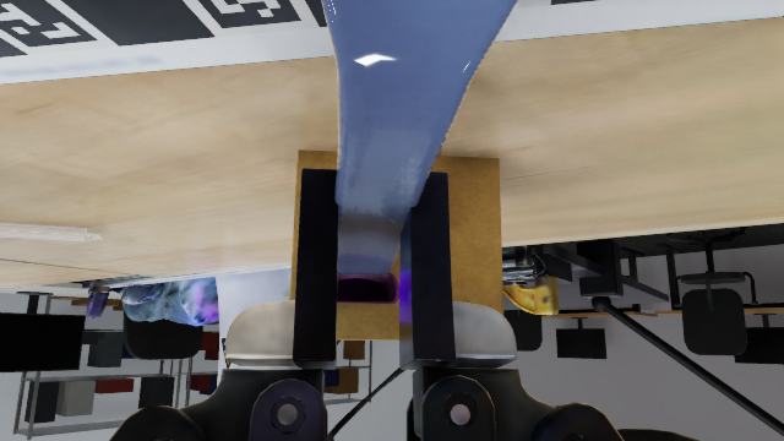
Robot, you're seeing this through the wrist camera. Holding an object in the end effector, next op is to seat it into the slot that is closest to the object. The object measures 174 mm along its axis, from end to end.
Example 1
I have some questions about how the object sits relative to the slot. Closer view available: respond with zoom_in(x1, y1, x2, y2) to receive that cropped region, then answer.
zoom_in(290, 190, 450, 350)
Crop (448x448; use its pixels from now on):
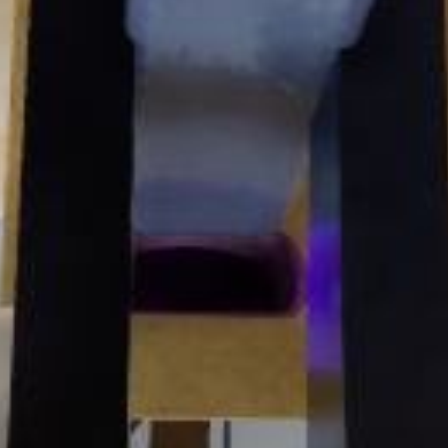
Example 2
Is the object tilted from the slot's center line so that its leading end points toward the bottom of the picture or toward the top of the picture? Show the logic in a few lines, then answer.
Leading end at (196, 225)
50 mm back along its center line: (222, 92)
If it were straight, that would be at (212, 149)
The difference has a component of 57.8 px toward the top of the picture
At about 12.08 px/mm, that's 57.8 / 12.08 = 4.8 mm
Its back end leans asin(4.8 / 50) = 6° that way, so its leading end points toward the bottom of the picture
=> Down
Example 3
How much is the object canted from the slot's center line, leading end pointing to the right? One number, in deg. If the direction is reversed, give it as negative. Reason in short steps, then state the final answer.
Leading end at (196, 225)
50 mm back along its center line: (222, 92)
If it were straight, that would be at (212, 149)
The difference has a component of 9.4 px to the right
At about 12.4 px/mm, that's 9.4 / 12.4 = 0.8 mm
Its back end leans asin(0.8 / 50) = 1° that way, so its leading end points to the left
=> -1
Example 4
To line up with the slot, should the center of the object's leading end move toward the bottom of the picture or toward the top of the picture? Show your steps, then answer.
Leading end at (196, 225), slot at (191, 263)
Gap along the axis ≈ 1.6 mm
Pushed straight in, it lands at (195, 227)
Its miss has a component of 36.3 px toward the top of the picture
Scale that way ≈ 8.78 px/mm
Offset = 36.3 / 8.78 = 4.1 mm
=> Down
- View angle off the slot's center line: 6°
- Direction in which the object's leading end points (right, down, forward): [-0.10, 0.31, 0.95]
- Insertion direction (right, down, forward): [-0.08, 0.21, 0.97]
